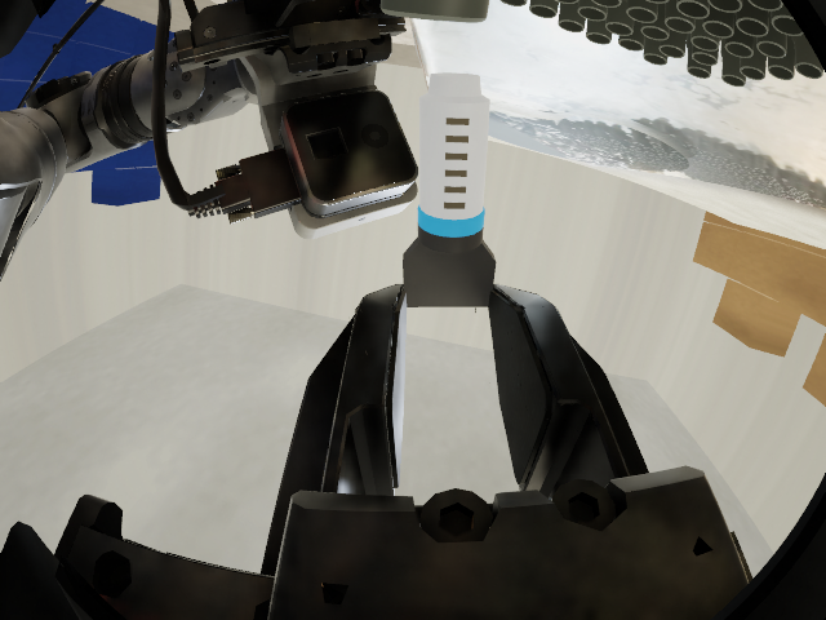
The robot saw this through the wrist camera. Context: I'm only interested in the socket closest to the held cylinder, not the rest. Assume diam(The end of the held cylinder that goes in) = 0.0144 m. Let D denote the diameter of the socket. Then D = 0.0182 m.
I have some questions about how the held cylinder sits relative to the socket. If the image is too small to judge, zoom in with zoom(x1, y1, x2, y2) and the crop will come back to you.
zoom(300, 0, 640, 340)
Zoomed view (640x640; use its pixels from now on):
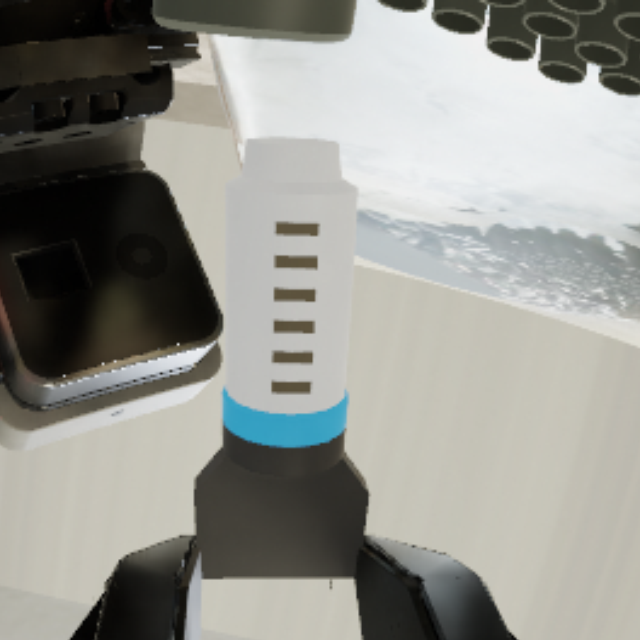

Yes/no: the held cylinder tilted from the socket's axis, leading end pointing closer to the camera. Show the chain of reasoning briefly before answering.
Leading end at (292, 140)
50 mm back along its center line: (279, 523)
If it were straight, that would be at (250, 482)
The difference has a component of 43.1 px closer to the camera
At about 4.83 px/mm, that's 43.1 / 4.83 = 8.9 mm
Its rear end leans asin(8.9 / 50) = 10° that way, so its leading end points farther from the camera
So: No

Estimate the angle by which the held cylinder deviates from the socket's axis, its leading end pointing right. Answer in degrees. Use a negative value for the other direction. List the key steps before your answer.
Leading end at (292, 140)
50 mm back along its center line: (279, 523)
If it were straight, that would be at (250, 482)
The difference has a component of 31.1 px right
At about 7.08 px/mm, that's 31.1 / 7.08 = 4.4 mm
Its rear end leans asin(4.4 / 50) = 5° that way, so its leading end points left
So: -5

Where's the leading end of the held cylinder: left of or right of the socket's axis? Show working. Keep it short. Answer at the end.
Leading end at (292, 140), socket at (251, 27)
Gap along the axis ≈ 11.9 mm
Pushed straight in, it lands at (304, 36)
Its miss has a component of 53.5 px right
Scale that way ≈ 9.75 px/mm
Offset = 53.5 / 9.75 = 5.5 mm
So: Right

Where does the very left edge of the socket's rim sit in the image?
(164, 21)

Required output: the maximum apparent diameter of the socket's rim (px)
176

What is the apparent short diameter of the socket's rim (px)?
18

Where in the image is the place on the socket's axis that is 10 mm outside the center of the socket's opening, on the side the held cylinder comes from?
(244, 111)

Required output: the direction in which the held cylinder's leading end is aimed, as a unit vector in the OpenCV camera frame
[-0.01, -0.78, -0.63]

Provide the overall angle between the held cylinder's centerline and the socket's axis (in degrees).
11
